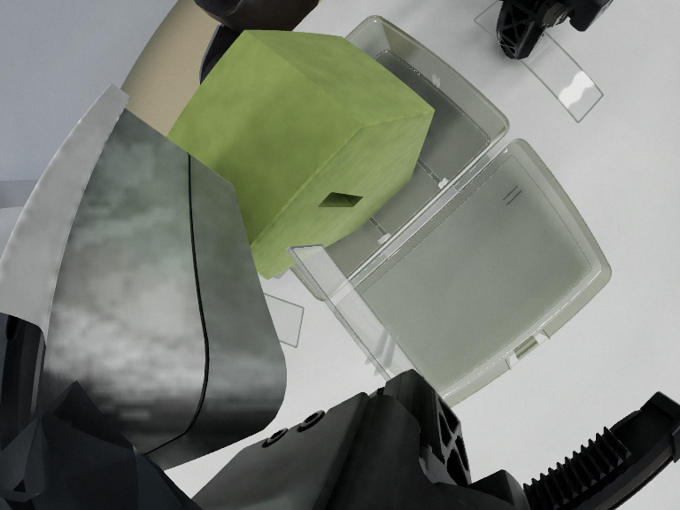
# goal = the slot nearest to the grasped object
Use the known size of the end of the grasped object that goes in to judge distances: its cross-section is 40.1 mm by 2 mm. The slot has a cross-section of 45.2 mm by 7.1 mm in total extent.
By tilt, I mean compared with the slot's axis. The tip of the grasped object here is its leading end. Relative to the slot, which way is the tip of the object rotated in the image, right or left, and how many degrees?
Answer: Right, 4 degrees
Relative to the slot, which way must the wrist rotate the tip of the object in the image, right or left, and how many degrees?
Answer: Left, 4 degrees
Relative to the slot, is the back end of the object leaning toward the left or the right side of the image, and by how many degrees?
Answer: Toward the left side, 4 degrees
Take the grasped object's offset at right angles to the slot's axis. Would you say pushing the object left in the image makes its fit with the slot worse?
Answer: Yes
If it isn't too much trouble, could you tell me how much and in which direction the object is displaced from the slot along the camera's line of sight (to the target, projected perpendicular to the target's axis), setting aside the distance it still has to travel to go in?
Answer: 9.1 mm away from the camera
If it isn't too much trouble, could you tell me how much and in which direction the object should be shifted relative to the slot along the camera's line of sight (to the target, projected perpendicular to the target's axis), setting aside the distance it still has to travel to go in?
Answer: 9.1 mm toward the camera
